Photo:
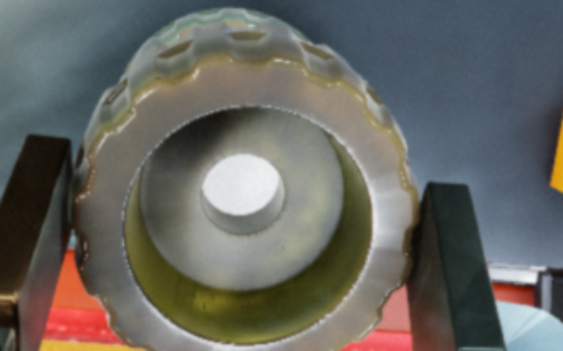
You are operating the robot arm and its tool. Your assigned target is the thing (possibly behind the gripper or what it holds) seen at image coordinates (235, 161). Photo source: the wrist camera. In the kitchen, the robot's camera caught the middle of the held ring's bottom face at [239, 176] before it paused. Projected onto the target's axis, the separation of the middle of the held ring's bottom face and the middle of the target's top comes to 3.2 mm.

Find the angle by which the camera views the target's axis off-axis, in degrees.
11
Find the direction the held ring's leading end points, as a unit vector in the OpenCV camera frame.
[-0.11, -0.19, 0.97]
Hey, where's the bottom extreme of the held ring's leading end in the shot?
[240, 323]
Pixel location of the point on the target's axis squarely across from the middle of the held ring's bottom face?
[236, 164]
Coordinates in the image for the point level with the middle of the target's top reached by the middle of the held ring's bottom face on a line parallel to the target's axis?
[238, 173]
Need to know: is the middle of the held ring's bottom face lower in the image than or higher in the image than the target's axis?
lower
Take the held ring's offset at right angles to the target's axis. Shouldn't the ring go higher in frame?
Yes
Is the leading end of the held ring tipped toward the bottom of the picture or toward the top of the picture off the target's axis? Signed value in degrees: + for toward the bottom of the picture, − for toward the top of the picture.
-4
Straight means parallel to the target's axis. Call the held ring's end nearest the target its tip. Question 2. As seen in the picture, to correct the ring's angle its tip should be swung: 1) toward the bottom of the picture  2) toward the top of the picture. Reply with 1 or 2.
1
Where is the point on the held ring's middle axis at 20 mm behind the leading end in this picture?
[245, 207]
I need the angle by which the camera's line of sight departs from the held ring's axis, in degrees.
16
